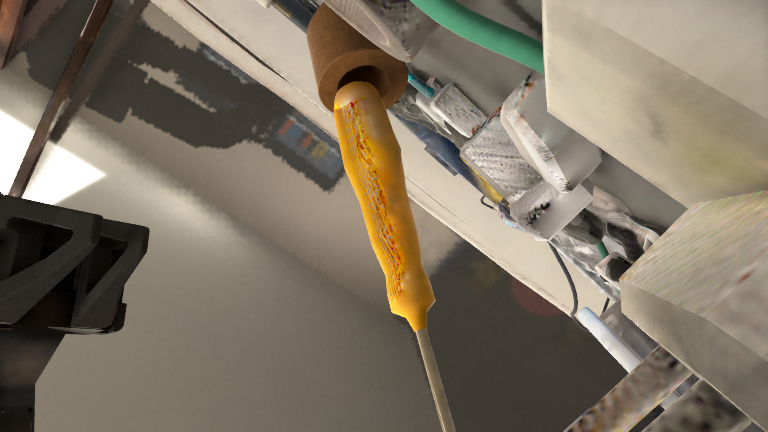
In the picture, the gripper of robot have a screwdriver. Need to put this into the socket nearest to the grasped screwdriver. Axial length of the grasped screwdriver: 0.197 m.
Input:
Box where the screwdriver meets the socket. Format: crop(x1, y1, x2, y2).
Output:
crop(280, 30, 480, 230)
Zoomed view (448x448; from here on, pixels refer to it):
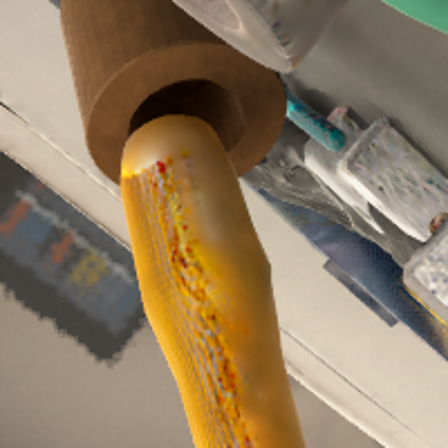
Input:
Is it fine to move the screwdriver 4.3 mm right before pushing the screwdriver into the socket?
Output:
Not yet. Tilt the screwdriver's tail end 2° toward the camera, pivoting on its leading end. Then make that move, and slide it straight in.
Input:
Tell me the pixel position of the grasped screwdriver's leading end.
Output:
(167, 138)
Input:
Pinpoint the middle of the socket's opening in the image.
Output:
(188, 127)
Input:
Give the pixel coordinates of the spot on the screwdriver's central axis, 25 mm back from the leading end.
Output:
(195, 246)
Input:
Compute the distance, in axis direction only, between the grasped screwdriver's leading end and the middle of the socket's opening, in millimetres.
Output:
1.6
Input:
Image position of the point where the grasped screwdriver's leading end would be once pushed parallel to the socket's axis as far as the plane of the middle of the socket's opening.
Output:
(165, 132)
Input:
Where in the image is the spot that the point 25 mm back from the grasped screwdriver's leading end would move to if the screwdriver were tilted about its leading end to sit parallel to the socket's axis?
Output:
(195, 242)
